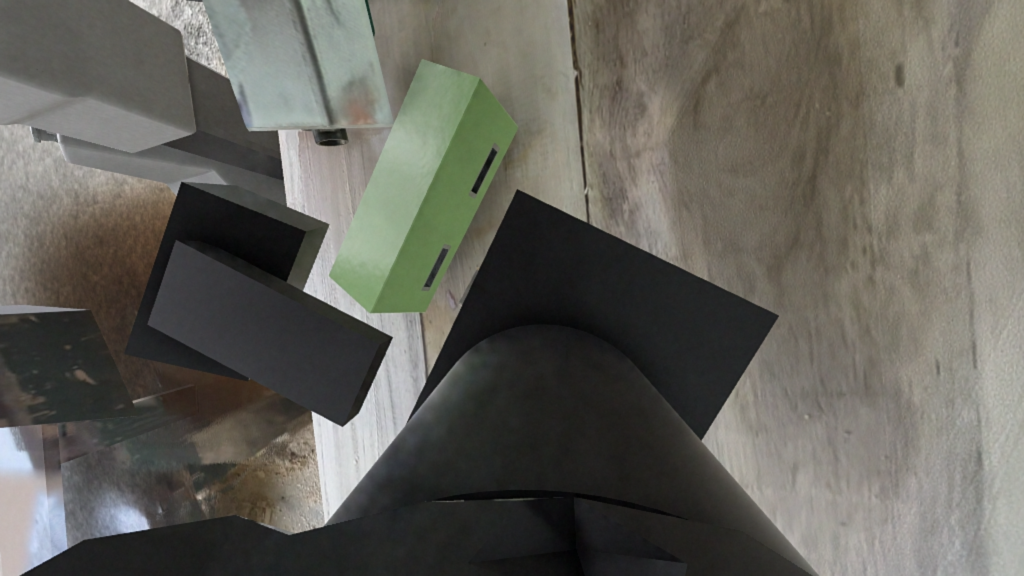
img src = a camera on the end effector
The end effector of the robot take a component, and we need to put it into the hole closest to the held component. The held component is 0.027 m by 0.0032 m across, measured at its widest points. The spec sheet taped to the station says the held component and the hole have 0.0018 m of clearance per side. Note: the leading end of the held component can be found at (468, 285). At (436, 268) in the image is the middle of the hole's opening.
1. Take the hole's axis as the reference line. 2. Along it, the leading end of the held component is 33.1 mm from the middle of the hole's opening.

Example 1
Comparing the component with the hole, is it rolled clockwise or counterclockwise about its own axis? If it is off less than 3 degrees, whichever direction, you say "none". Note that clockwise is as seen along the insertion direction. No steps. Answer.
none
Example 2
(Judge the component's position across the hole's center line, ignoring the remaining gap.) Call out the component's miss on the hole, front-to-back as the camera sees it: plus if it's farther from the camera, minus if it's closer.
-6 mm
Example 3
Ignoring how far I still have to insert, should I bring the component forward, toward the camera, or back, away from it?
I should bring it back.
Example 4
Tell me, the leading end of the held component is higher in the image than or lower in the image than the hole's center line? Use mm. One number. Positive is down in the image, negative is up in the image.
-3
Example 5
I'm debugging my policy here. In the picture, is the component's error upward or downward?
Upward
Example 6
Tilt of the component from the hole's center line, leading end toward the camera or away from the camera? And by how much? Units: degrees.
Toward, 0.8 degrees
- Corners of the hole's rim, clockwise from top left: (442, 248), (448, 249), (430, 287), (423, 286)
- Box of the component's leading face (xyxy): [457, 267, 480, 303]
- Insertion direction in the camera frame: [-0.77, -0.50, 0.39]
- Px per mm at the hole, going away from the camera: 0.9
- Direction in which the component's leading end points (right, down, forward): [-0.77, -0.51, 0.38]
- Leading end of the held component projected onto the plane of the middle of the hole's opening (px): (434, 261)
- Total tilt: 0.8 degrees
